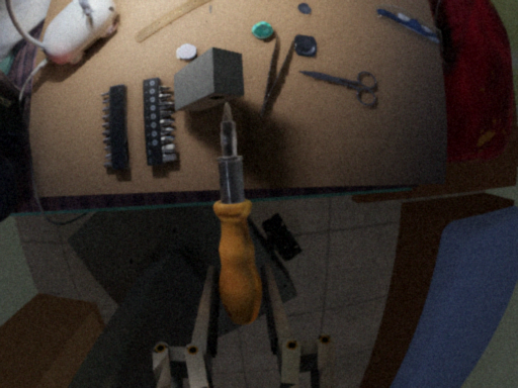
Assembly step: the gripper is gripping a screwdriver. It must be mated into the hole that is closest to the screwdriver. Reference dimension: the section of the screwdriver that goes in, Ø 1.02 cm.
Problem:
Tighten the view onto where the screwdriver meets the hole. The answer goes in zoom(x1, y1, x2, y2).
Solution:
zoom(180, 40, 290, 150)
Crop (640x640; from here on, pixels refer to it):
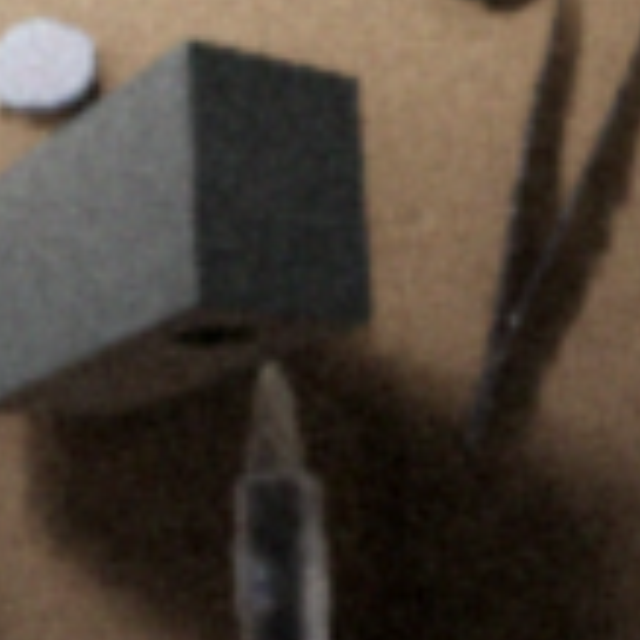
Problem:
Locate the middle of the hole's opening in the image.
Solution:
(216,336)
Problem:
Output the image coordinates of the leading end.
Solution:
(271,363)
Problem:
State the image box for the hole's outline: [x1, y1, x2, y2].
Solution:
[171, 325, 261, 347]
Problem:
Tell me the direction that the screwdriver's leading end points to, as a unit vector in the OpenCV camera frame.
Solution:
[-0.05, -0.98, -0.20]
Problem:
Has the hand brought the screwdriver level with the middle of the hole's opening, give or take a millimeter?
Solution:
No
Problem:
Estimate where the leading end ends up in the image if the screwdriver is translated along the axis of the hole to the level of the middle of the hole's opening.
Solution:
(267,303)
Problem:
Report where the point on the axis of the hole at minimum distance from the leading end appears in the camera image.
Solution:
(219,392)
